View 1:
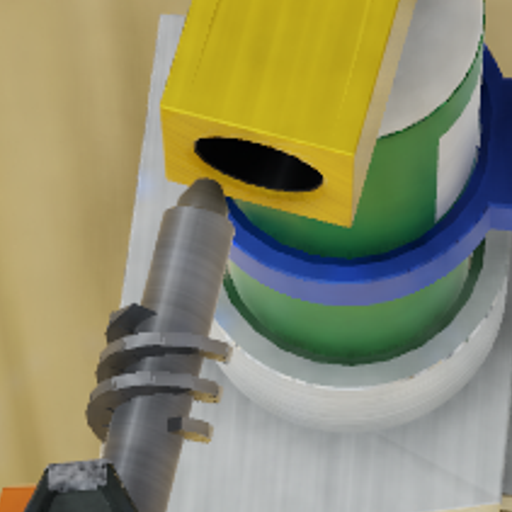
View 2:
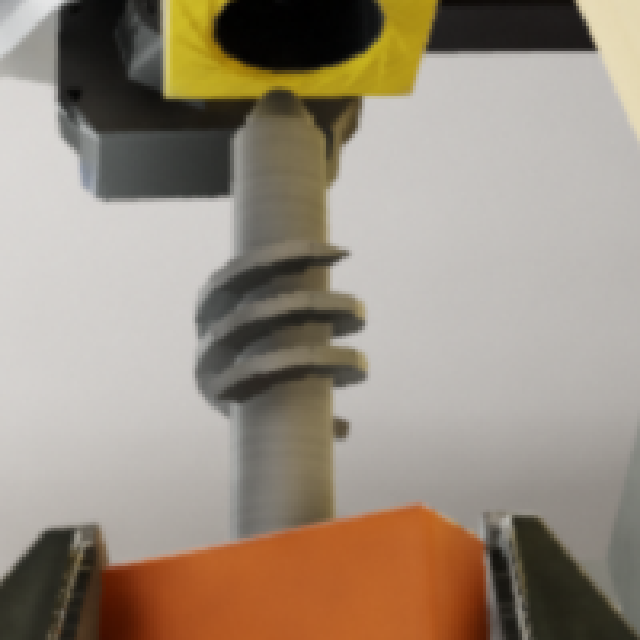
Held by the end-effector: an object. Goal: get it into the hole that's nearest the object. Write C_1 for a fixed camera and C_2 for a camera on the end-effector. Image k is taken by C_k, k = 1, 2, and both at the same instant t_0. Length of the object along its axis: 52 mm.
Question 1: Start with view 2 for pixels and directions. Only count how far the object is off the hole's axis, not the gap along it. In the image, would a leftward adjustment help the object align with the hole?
No
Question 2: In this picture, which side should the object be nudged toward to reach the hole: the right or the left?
It should be nudged toward the right.
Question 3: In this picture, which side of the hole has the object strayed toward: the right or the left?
It has strayed toward the left.
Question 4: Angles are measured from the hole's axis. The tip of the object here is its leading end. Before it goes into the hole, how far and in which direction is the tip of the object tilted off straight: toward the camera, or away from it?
4° away from the camera
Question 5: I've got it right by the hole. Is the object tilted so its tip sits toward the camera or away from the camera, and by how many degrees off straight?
Tip away from the camera, 4°
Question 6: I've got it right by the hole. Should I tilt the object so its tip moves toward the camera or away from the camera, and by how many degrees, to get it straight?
Tip toward the camera, 4°
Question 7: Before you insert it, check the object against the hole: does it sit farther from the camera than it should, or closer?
Farther
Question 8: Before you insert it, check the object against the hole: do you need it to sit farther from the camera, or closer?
Closer
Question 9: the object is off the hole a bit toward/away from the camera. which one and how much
away, 4 mm
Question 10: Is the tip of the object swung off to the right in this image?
Yes.
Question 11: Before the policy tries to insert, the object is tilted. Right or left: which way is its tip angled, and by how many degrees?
Right, 4 degrees
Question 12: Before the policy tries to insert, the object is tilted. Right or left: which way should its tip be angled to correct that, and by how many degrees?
Left, 4 degrees
